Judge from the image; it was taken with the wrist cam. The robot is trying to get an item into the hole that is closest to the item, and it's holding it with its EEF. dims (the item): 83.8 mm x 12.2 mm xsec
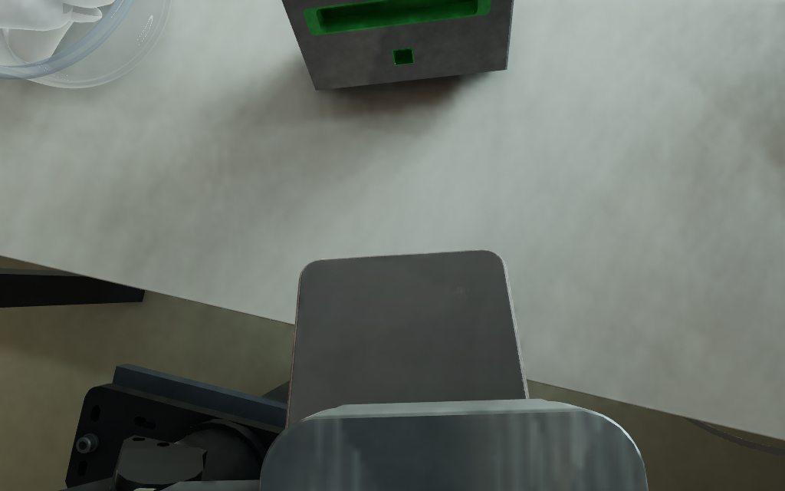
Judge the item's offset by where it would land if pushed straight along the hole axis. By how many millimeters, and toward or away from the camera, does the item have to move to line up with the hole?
4.9 mm toward the camera.

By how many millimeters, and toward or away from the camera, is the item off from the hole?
4.9 mm away from the camera.

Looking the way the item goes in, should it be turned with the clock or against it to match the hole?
Against it

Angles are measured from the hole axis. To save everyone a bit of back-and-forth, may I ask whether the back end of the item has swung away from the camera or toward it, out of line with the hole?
Toward

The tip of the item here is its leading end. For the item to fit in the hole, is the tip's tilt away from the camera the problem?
Yes
